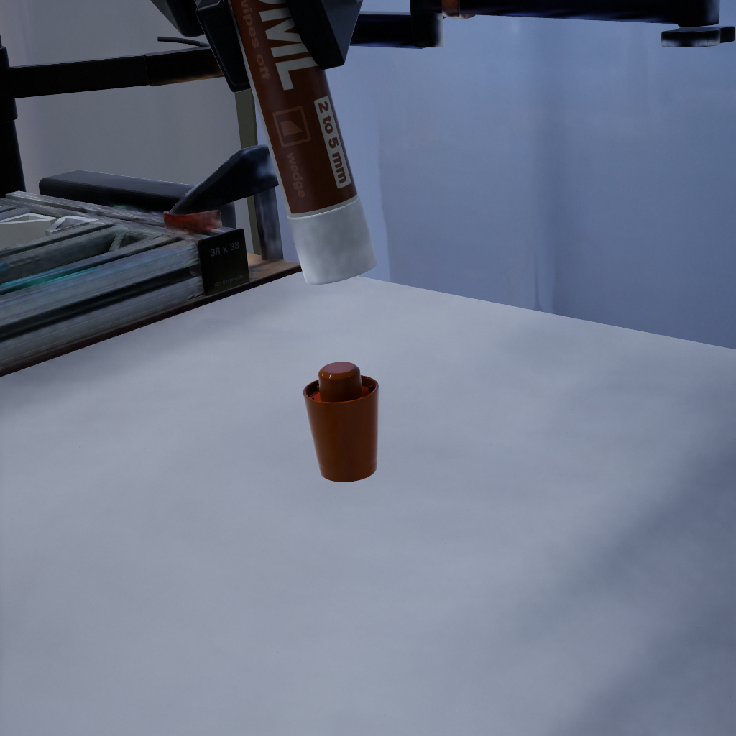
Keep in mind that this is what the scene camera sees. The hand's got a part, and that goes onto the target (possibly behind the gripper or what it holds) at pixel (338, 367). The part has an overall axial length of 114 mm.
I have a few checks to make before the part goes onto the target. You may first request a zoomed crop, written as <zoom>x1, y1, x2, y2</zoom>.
<zoom>220, 110, 540, 430</zoom>
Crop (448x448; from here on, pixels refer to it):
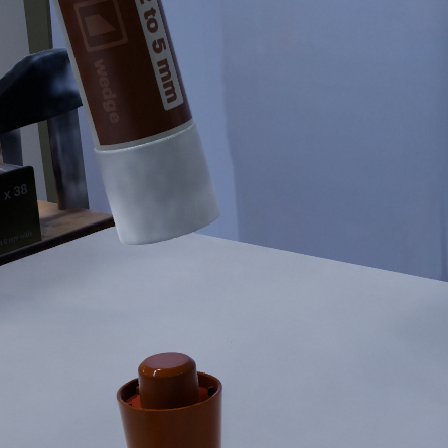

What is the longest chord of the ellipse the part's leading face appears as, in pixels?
105 px

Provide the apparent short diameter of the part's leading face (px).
24 px

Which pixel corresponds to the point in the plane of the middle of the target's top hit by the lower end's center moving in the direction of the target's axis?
(182, 356)

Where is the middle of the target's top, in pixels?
(166, 360)

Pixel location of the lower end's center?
(170, 227)

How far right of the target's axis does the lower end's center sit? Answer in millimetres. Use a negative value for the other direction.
2.9

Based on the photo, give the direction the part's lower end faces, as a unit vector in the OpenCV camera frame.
[0.26, 0.92, 0.31]

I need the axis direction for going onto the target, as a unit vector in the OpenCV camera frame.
[0.08, 0.93, 0.36]

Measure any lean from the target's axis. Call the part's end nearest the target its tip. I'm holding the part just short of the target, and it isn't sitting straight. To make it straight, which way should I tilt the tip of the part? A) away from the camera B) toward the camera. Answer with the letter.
A

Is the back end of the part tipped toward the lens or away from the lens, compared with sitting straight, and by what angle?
Away from the lens, 3°

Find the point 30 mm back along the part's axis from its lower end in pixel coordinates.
(123, 56)
